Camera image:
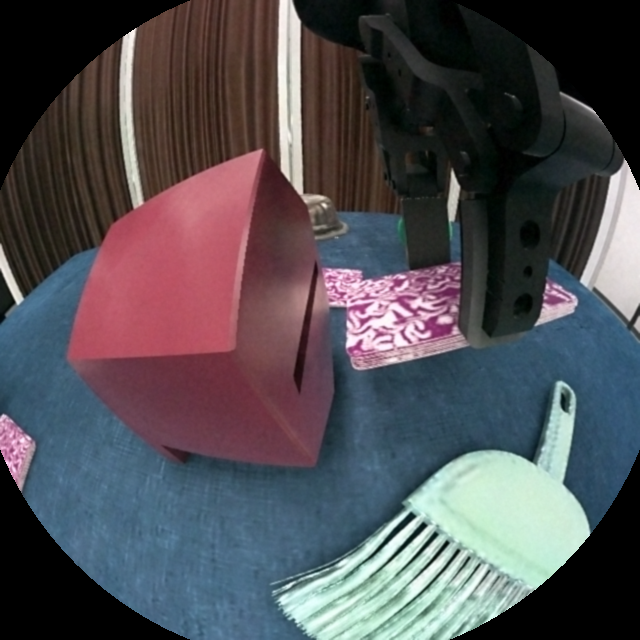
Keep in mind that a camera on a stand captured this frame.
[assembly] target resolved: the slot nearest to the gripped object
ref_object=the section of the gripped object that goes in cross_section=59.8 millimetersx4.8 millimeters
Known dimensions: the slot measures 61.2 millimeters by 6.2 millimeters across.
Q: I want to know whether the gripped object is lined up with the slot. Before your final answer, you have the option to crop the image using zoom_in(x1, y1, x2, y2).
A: zoom_in(190, 190, 480, 480)
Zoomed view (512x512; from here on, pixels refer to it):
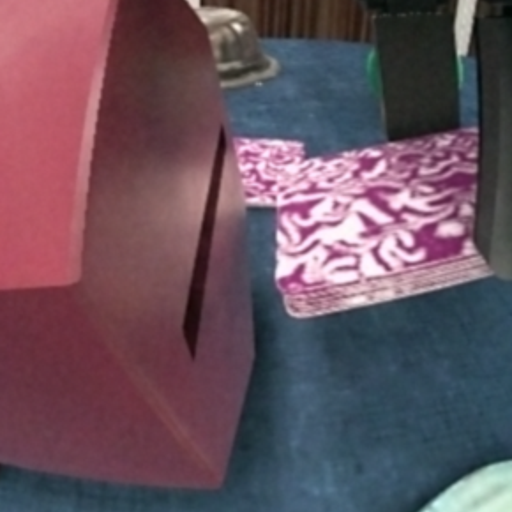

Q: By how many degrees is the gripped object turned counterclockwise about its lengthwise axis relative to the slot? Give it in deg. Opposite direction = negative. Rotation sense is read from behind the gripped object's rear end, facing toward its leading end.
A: -10

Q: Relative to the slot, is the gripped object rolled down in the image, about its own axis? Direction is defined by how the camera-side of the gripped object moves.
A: No

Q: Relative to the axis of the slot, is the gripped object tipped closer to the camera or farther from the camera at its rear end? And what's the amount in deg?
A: Closer, 2°

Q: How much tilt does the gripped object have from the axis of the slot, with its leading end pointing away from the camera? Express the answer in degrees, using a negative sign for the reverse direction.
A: 2

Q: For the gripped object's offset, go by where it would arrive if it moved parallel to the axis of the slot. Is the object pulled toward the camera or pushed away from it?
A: pushed

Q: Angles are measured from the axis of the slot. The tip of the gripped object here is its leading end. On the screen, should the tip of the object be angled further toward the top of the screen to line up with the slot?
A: Yes

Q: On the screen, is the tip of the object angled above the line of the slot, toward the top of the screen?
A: No

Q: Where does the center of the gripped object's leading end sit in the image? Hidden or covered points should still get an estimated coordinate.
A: (277, 222)

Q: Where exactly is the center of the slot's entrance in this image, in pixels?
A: (211, 206)

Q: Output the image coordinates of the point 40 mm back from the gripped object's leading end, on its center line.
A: (451, 185)

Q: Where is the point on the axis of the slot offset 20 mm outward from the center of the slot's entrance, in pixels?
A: (323, 192)

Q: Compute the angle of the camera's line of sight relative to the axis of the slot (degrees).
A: 78°

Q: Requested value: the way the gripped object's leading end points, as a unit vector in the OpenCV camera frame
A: [-0.95, 0.20, 0.22]

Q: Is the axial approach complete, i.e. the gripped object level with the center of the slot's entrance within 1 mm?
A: No

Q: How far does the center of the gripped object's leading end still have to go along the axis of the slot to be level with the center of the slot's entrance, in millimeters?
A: 10.1 mm

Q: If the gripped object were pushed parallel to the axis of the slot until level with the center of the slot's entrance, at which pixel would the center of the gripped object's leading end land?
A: (232, 228)

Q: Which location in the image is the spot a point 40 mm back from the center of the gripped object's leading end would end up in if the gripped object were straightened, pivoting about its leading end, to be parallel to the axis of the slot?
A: (451, 201)
